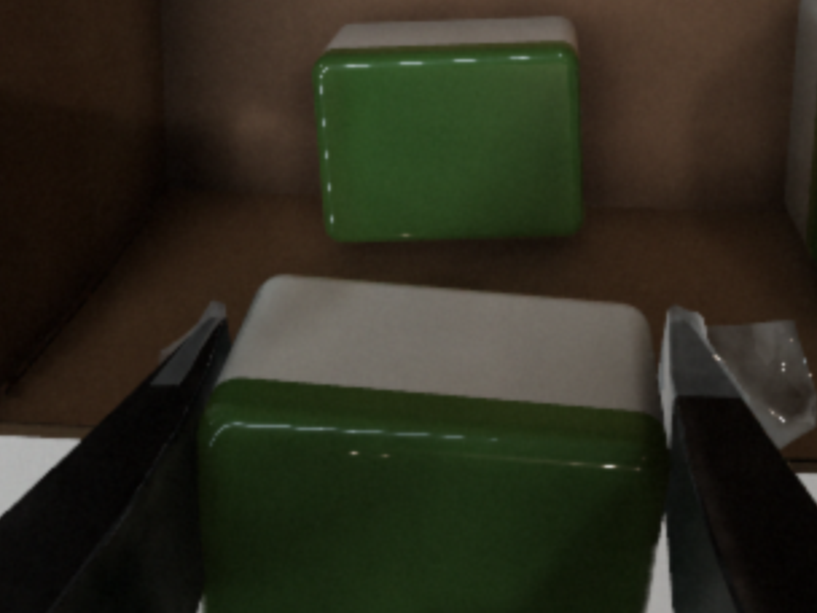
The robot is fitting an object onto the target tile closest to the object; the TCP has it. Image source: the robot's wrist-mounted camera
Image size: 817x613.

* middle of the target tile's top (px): (448, 151)
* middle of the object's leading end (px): (447, 397)
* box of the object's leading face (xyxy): [261, 263, 648, 520]
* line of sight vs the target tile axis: 25°
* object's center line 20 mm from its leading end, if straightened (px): (425, 541)
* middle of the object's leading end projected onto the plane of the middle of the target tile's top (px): (475, 209)
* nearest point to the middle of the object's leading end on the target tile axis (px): (409, 318)

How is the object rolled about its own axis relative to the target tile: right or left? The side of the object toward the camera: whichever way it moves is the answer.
right

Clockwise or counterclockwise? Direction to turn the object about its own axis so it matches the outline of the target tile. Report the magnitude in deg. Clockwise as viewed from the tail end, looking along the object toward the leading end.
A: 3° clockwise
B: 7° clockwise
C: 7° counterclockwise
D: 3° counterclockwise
C

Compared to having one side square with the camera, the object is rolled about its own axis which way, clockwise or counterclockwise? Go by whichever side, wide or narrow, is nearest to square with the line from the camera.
counterclockwise

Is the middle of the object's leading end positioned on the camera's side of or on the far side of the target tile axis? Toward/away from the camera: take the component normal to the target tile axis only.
far side

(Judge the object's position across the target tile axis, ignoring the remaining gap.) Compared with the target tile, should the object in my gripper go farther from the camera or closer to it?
It should go closer to the camera.

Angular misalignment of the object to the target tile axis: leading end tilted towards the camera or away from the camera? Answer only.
towards

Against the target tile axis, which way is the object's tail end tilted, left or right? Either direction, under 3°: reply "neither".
neither

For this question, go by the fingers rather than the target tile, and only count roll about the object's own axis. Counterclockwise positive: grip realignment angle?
+6°

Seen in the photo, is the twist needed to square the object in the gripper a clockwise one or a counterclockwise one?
It's a counterclockwise twist.
